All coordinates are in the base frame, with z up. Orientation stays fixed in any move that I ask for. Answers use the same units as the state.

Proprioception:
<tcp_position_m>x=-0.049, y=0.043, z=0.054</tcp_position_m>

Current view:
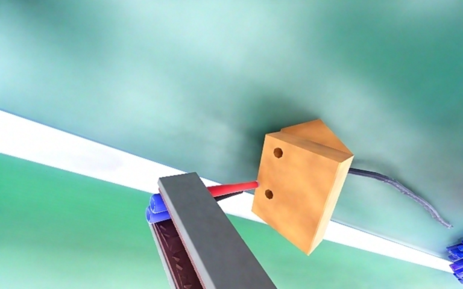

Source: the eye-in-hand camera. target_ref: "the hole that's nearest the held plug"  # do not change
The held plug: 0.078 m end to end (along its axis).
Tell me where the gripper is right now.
x=-0.049, y=0.043, z=0.054
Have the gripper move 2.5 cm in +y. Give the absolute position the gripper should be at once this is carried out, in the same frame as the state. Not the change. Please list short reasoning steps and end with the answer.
Now at x=-0.049, y=0.043, z=0.054
Move by x=0.000, y=0.025, z=0.000
x: -0.049 + 0.000 = -0.049
y: 0.043 + 0.025 = 0.068
z: 0.054 + 0.000 = 0.054
Answer: x=-0.049, y=0.068, z=0.054
